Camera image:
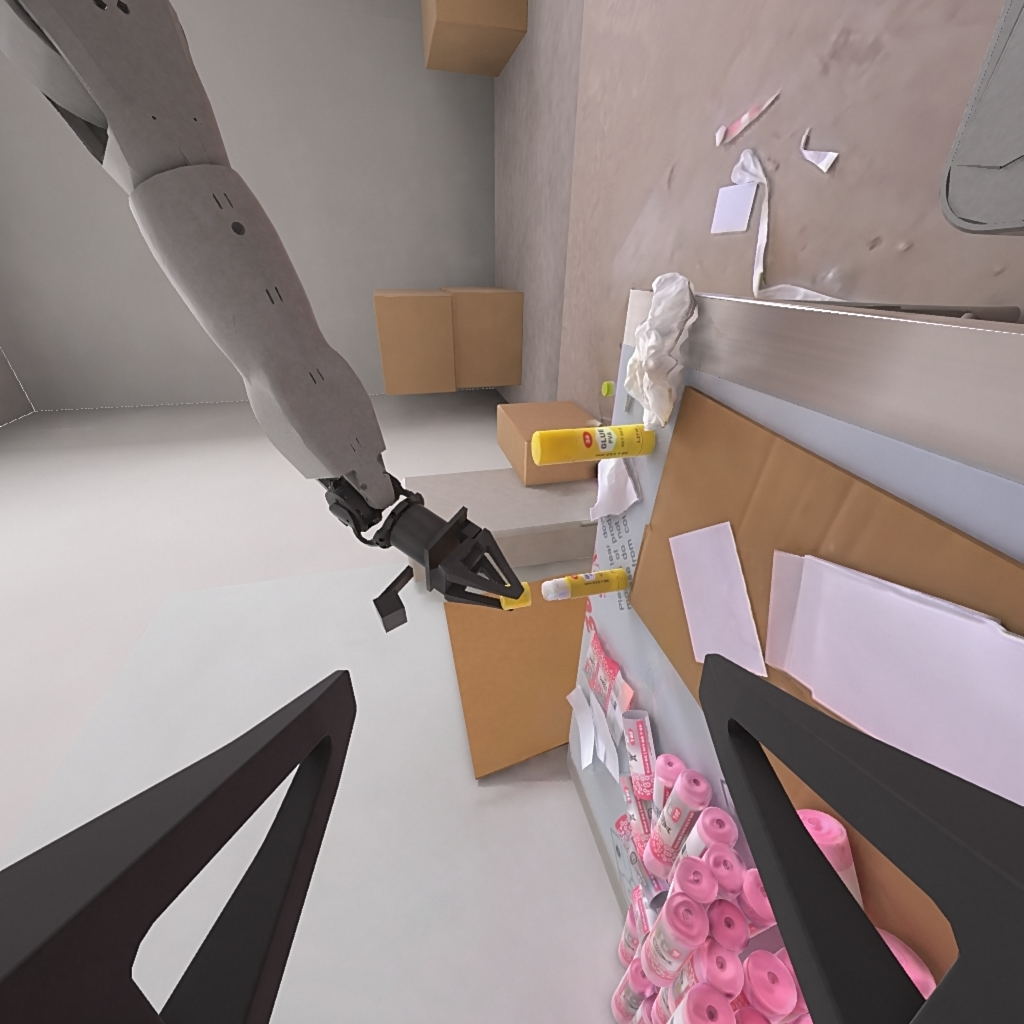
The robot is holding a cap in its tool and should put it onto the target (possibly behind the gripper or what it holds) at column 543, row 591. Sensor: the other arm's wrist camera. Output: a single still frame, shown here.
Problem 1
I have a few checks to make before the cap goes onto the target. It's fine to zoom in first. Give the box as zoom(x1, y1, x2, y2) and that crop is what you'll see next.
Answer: zoom(460, 550, 560, 650)
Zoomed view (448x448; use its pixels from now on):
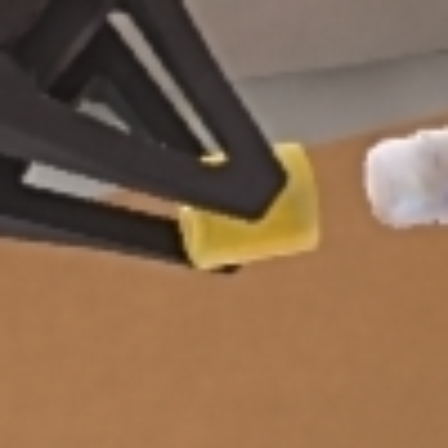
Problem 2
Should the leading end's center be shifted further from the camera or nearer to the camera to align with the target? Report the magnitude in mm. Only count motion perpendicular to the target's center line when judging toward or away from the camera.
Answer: Unclear from this view: probably between 14.0 mm nearer and 3.0 mm further. I'd look again from closer, or from another side.
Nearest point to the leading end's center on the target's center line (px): [306, 198]
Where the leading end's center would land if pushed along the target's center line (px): [369, 185]
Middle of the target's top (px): [372, 187]
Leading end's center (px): [303, 195]
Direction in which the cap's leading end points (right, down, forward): [0.97, -0.12, 0.23]
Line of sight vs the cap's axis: 76°
